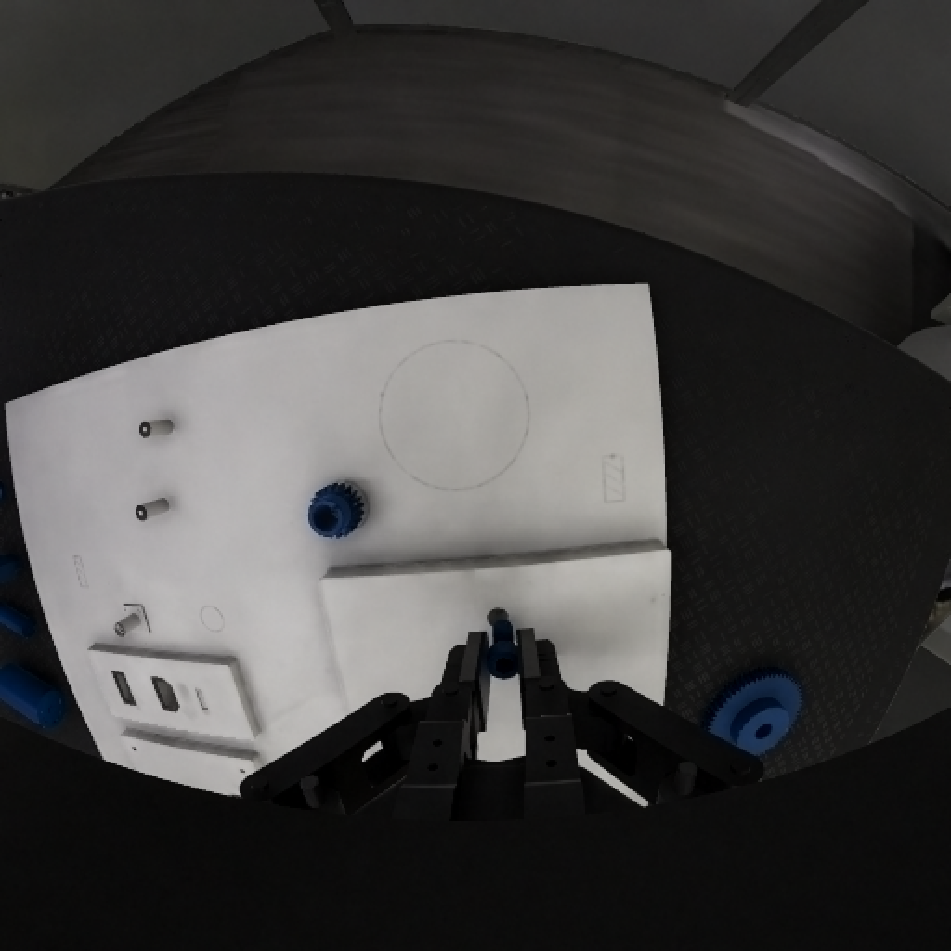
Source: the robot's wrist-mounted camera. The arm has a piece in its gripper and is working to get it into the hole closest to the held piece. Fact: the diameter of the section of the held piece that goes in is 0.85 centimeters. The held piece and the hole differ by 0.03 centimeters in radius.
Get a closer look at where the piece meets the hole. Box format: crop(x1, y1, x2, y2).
crop(410, 570, 600, 760)
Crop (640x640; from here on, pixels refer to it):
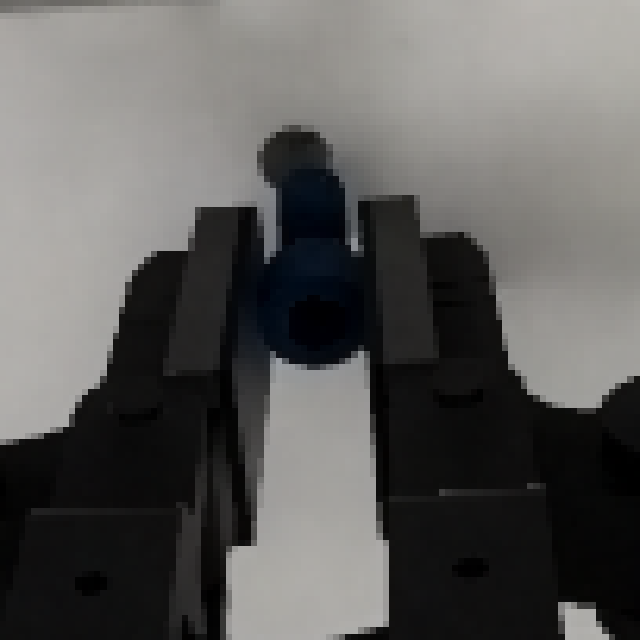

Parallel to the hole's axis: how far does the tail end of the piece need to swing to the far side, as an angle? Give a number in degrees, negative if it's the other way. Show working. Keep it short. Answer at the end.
Leading end at (311, 192)
20 mm back along its center line: (314, 280)
If it were straight, that would be at (313, 269)
The difference has a component of 11.5 px to the far side
At about 7.53 px/mm, that's 11.5 / 7.53 = 1.5 mm
Its tail end leans asin(1.5 / 20) = 4° that way, so its leading end points to the near side
=> -4

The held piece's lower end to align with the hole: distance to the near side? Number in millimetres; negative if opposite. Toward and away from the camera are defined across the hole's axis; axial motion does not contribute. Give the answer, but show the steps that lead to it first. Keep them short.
Leading end at (311, 192), hole at (295, 162)
Gap along the axis ≈ 0.5 mm
Pushed straight in, it lands at (310, 190)
Its miss has a component of 29.0 px to the far side
Scale that way ≈ 7.13 px/mm
Offset = 29.0 / 7.13 = 4.1 mm
=> 4.1

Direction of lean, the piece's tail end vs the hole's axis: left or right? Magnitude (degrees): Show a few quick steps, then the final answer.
Leading end at (311, 192)
20 mm back along its center line: (314, 280)
If it were straight, that would be at (313, 269)
The difference has a component of 0.8 px right
At about 8.82 px/mm, that's 0.8 / 8.82 = 0.1 mm
Its tail end leans asin(0.1 / 20) = 0° that way
=> 0°

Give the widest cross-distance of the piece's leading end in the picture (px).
67

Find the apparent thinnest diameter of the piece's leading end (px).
56

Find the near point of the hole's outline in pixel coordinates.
(295, 129)

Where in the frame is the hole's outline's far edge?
(296, 194)

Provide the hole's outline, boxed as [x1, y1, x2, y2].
[259, 129, 332, 194]

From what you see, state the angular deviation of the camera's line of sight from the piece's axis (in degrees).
31

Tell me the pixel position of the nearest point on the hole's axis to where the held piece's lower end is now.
(296, 163)
